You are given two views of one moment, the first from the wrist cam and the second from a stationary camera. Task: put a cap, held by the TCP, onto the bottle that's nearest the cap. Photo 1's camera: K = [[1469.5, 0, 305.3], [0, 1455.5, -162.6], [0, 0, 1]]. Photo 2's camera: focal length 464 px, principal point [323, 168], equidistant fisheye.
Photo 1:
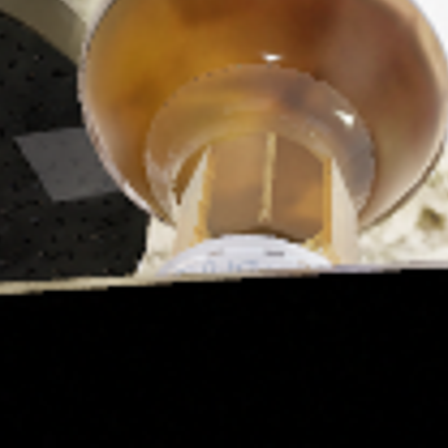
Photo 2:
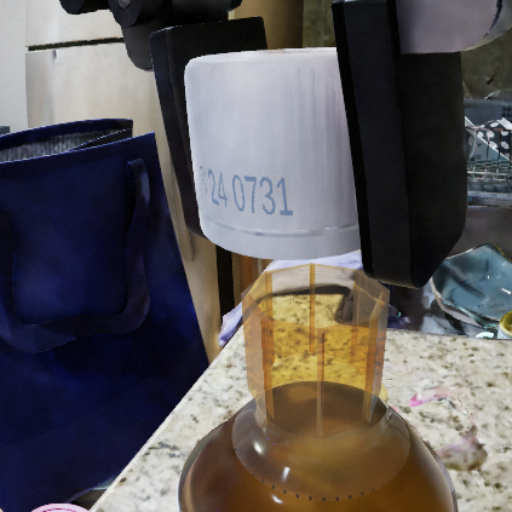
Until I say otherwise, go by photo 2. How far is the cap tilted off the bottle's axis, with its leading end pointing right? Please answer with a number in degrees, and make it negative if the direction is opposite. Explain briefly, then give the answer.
Leading end at [299, 214]
20 mm back along its center line: [294, 83]
If it were straight, that would be at [301, 83]
The difference has a component of 6.7 px left
At about 6.94 px/mm, that's 6.7 / 6.94 = 1.0 mm
Its rear end leans asin(1.0 / 20) = 3° that way, so its leading end points right
So: +3
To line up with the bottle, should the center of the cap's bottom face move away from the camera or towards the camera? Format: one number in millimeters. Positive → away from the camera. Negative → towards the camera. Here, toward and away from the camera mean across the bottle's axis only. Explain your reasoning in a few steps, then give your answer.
Photo 2: leading end at [299, 214], bottle at [316, 292]
Photo 1: leading end at [251, 343], bottle at [260, 296]
Let g be the gap along the axis, d the offset away from photo 2's camera, and s the offset to the right in photo 2
s ≈ -2.8 mm
In photo 2 it looks 11.9 mm out along the axis: 0.88 g + 0.47 d + 0.01 s = 11.9
In photo 1 it looks -0.5 mm across the axis (right is positive): 0.7 d - 0.71 s = -0.5
Solving: g = 15.5 mm, d = -3.6 mm
So: +3.6
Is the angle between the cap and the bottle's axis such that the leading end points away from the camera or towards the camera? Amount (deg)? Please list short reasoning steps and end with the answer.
If it were straight, the cap would be seen about 71° from end-on
It's seen about 68° from end-on
Its rear end leans 71 - 68 = 3° towards the camera, so its leading end points away from the camera
So: away, 3 degrees
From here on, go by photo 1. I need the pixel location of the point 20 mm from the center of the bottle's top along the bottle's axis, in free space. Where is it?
[250, 398]
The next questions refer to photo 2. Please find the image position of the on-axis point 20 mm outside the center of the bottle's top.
[318, 180]
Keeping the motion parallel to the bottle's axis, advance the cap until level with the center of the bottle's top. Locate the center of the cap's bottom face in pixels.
[299, 302]
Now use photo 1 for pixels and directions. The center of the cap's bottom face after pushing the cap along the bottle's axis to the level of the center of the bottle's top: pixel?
[259, 268]
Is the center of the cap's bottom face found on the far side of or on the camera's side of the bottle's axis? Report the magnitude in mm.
camera's side, 4.5 mm
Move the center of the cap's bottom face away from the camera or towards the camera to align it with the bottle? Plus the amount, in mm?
away, 4.5 mm
